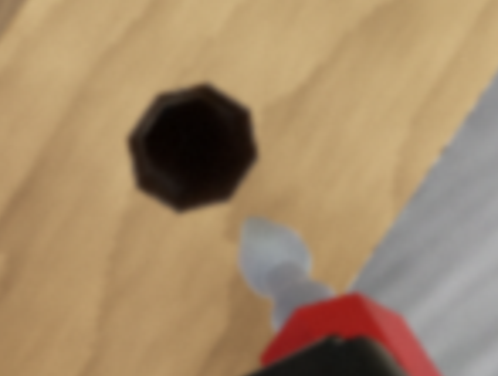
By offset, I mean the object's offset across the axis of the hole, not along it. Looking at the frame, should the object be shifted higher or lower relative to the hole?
Higher
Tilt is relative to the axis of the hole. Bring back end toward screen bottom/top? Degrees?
Toward screen top, 10°
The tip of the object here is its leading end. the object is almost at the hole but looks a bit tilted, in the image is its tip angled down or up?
its tip is angled up.
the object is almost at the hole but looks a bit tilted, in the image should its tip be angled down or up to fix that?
its tip should be angled down.
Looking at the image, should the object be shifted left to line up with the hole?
Yes
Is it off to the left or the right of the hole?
right
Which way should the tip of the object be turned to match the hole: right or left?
Right
